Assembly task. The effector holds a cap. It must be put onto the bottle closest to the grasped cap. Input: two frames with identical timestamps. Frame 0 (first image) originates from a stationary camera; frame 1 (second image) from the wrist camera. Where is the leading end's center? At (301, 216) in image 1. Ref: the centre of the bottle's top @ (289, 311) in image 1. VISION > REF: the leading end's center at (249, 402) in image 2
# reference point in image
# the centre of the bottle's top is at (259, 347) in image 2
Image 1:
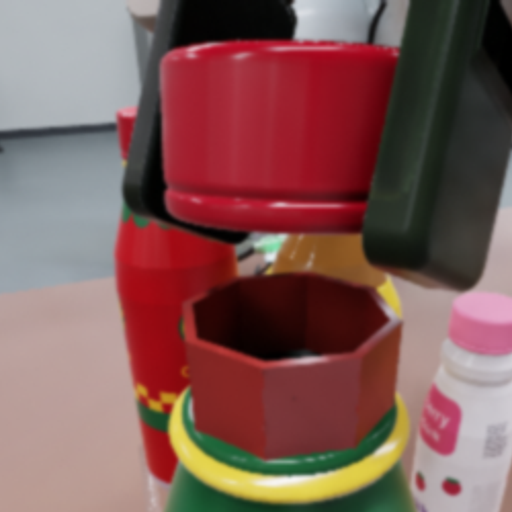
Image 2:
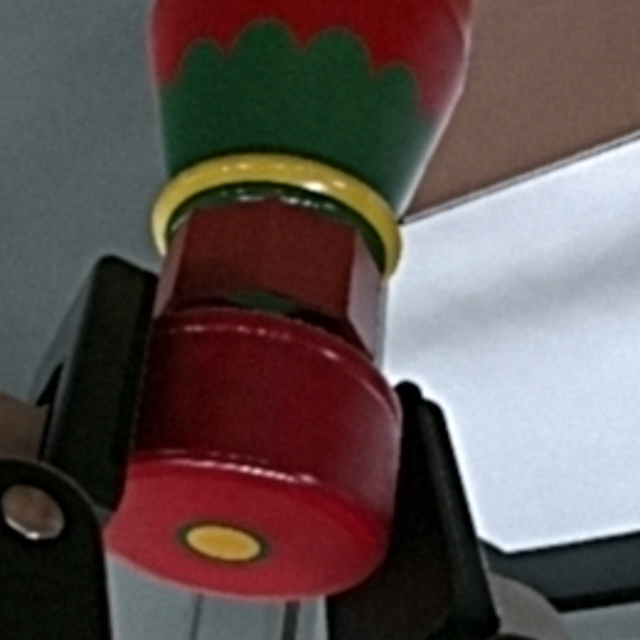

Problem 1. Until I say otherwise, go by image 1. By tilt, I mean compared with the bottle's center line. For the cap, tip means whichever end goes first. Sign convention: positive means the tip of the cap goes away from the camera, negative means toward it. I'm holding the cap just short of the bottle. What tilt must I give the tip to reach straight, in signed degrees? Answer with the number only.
9

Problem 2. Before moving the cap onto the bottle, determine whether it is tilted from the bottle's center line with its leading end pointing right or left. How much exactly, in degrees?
Left, 1°

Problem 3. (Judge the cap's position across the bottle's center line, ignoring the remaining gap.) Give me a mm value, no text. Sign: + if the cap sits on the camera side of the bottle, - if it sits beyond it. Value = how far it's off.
-6.6

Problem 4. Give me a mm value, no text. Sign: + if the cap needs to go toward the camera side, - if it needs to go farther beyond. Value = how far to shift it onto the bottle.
6.6
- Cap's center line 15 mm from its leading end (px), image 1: (304, 94)
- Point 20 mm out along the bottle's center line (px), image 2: (236, 489)
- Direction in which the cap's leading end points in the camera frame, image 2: [0.13, -0.67, 0.73]
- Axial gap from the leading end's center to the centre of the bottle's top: 11.2 mm
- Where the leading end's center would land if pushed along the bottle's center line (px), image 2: (262, 322)
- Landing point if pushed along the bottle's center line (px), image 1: (301, 292)

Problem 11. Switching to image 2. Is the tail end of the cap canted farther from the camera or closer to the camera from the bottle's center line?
Closer

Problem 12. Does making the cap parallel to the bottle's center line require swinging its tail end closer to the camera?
No
